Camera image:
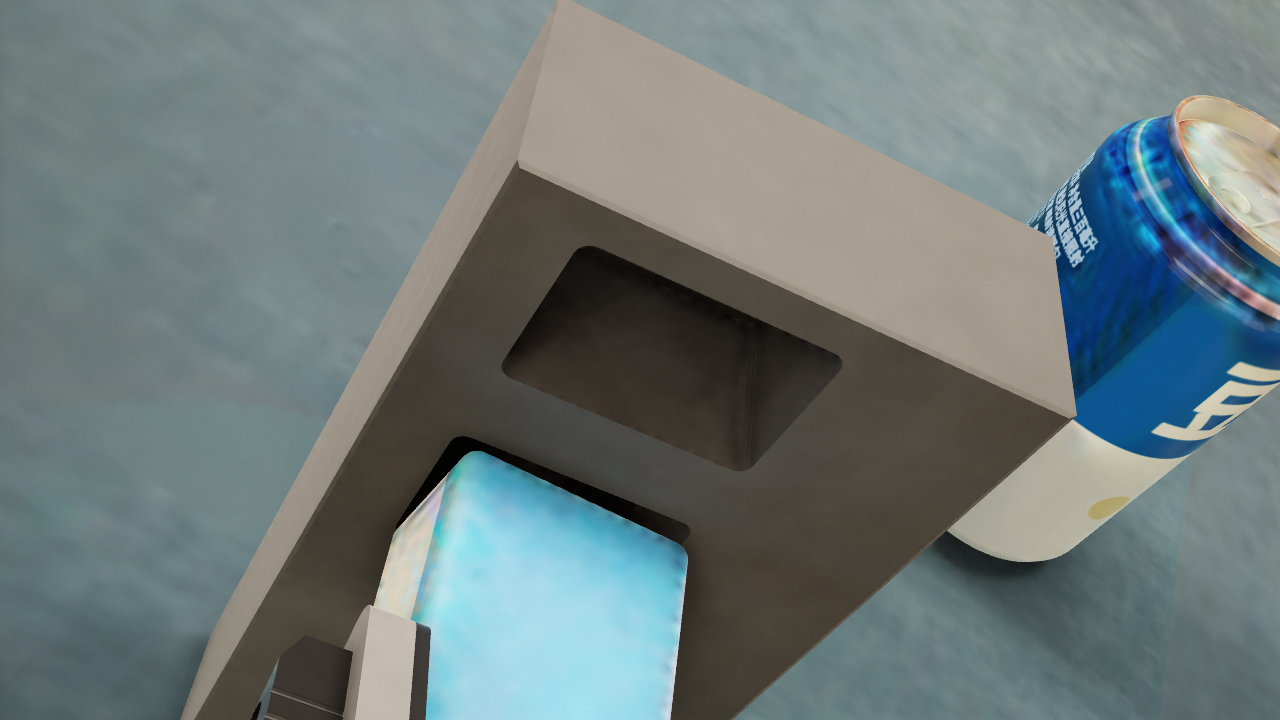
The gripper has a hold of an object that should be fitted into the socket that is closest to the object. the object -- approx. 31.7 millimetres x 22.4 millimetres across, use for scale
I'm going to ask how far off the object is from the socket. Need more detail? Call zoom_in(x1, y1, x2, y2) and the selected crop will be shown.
zoom_in(240, 200, 760, 720)
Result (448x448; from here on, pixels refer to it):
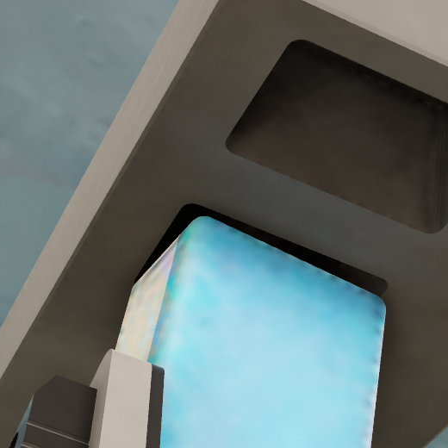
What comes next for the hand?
Roll the object 5 degrees anticlockwise, as seen from its tail end. Then slide it straight in.
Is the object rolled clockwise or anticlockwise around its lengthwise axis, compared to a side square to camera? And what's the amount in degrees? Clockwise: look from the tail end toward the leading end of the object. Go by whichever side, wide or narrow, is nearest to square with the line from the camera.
Clockwise, 23 degrees
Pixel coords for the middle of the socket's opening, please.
[259, 284]
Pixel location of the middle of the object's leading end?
[260, 289]
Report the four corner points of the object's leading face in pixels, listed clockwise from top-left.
[200, 206], [391, 296], [312, 361], [131, 281]
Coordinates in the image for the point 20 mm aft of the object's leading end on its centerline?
[236, 408]
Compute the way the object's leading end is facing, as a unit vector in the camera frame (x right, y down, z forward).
[0.11, -0.73, 0.68]
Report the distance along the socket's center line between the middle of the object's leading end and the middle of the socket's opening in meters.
0.001 m
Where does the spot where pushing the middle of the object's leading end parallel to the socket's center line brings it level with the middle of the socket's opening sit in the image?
[261, 284]
